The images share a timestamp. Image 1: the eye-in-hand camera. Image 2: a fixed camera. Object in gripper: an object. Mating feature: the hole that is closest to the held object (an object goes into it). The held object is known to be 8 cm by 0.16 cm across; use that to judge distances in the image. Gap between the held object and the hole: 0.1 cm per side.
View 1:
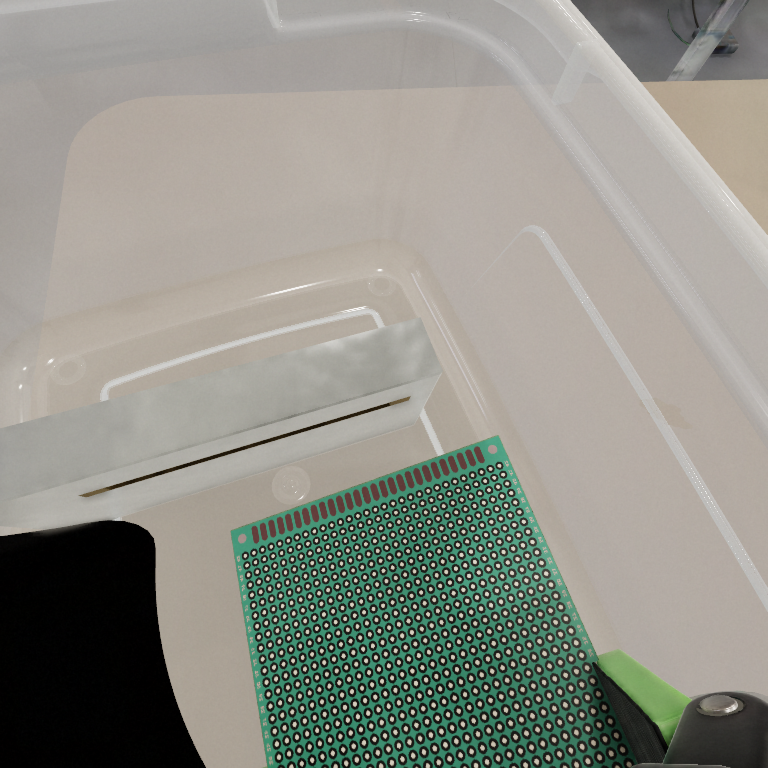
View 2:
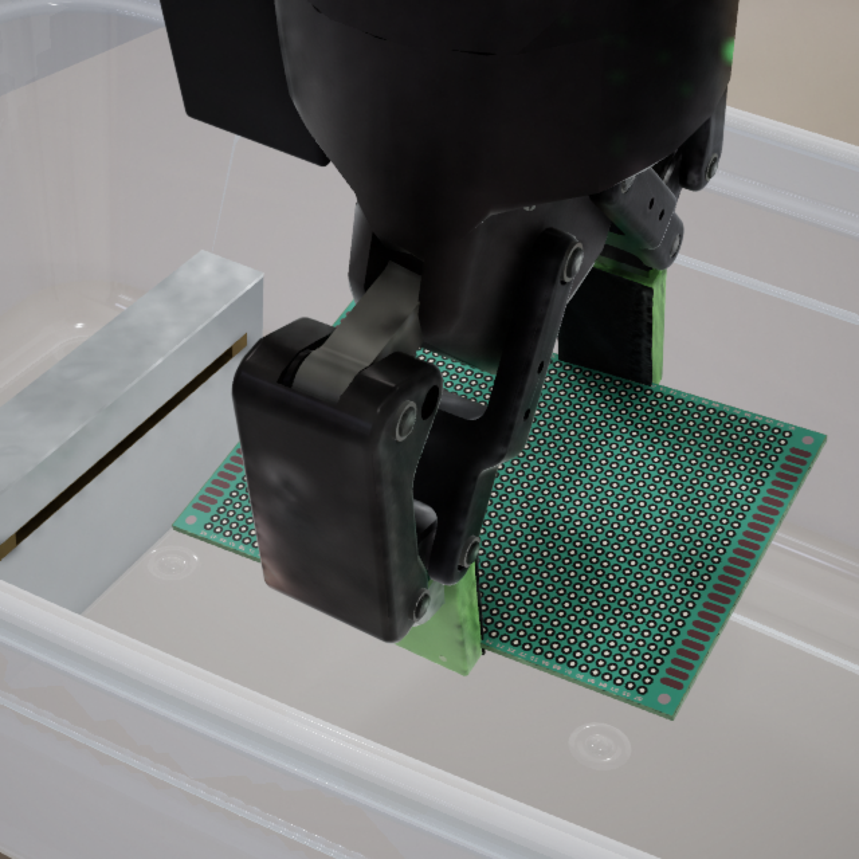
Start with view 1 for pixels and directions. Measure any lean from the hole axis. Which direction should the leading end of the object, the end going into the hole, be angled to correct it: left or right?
left
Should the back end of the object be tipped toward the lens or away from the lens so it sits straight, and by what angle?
Away from the lens, 5°
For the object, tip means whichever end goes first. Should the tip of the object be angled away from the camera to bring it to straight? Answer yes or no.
no
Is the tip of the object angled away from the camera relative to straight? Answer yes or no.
yes
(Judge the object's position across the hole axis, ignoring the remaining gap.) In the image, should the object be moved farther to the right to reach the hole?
No
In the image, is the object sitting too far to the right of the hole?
Yes
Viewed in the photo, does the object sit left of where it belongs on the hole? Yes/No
No
